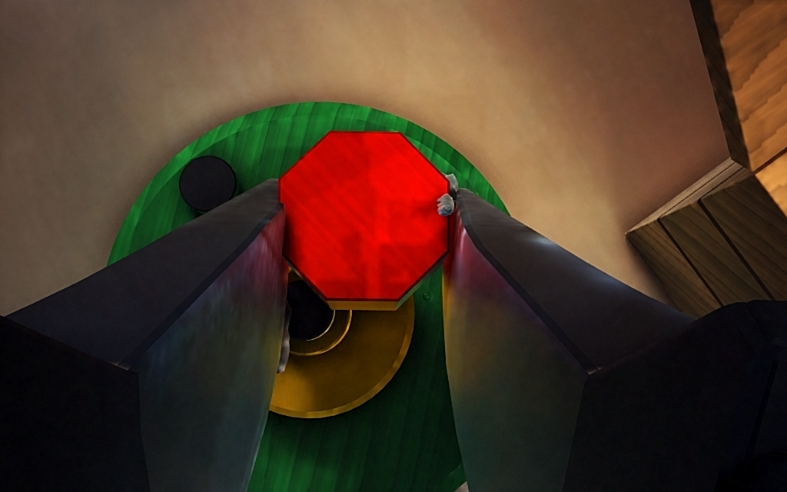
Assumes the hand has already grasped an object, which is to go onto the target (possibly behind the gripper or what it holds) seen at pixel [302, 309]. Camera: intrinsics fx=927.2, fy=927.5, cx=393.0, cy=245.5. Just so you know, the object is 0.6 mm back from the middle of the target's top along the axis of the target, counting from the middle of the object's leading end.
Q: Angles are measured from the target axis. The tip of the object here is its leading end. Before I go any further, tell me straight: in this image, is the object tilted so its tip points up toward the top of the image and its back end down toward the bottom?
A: No
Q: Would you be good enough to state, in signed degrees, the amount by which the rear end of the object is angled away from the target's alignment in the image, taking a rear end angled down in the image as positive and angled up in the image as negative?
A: -2°
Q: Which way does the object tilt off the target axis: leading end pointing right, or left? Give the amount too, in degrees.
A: 1° left
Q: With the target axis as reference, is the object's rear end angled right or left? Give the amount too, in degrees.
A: 1° right
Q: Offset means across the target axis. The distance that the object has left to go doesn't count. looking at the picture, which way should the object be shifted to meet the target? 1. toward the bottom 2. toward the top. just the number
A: 1
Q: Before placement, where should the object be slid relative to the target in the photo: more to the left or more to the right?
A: It should be slid more to the left.
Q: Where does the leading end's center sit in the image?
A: (364, 234)
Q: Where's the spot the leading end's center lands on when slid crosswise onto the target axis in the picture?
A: (302, 309)
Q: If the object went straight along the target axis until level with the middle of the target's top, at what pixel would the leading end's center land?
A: (364, 234)
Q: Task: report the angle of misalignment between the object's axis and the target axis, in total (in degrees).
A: 2
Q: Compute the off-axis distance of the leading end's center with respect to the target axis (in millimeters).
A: 12.8
